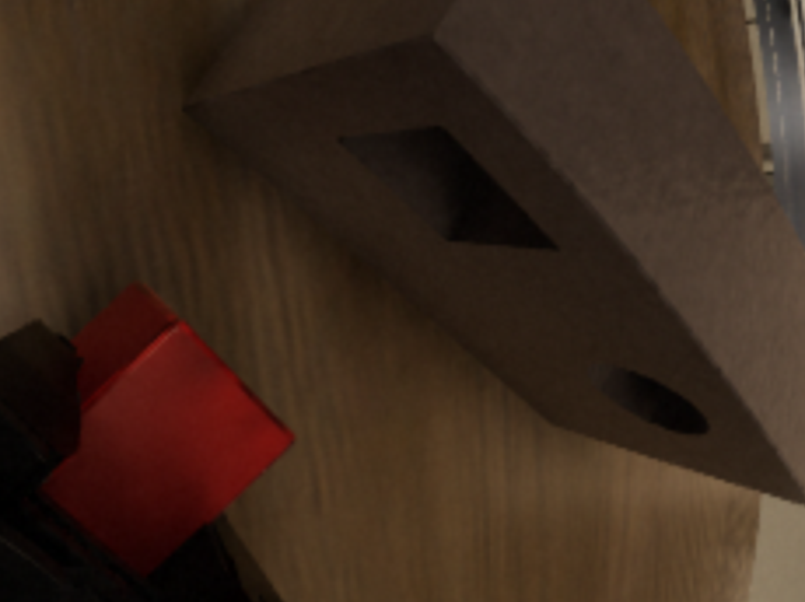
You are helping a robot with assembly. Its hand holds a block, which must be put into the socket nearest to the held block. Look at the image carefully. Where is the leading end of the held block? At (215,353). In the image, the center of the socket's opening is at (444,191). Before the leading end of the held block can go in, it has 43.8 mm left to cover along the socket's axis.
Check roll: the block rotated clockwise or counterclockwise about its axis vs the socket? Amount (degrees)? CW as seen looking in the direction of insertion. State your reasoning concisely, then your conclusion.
Across its leading end, its midline runs from (158,293) to (267,409)
Matched to the socket, that would run from (157,292) to (268,409)
So it's rolled about 1° clockwise
So: clockwise, 1°
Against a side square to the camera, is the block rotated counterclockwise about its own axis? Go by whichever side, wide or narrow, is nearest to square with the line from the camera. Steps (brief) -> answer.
Across its leading end, its midline runs from (158,293) to (267,409)
Square to the camera, that would run from (154,290) to (275,416)
So it's rolled about 24° clockwise
So: no
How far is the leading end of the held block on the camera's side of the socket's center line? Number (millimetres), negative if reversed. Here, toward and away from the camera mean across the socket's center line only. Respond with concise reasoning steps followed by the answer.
Leading end at (215,353), socket at (444,191)
Gap along the axis ≈ 43.8 mm
Pushed straight in, it lands at (347,154)
Its miss has a component of 20.7 px farther from the camera
Scale that way ≈ 2.02 px/mm
Offset = 20.7 / 2.02 = 10.2 mm
So: -10.2
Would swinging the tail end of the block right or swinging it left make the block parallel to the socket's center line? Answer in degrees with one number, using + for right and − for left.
13
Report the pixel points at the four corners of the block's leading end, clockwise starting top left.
(138,275), (182,315), (301,440), (239,382)
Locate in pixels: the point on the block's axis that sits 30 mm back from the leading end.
(91,471)
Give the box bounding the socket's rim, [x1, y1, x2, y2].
[334, 125, 561, 251]
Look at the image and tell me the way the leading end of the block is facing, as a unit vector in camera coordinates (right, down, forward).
[0.72, -0.68, 0.13]
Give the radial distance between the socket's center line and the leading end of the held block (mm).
20.9 mm
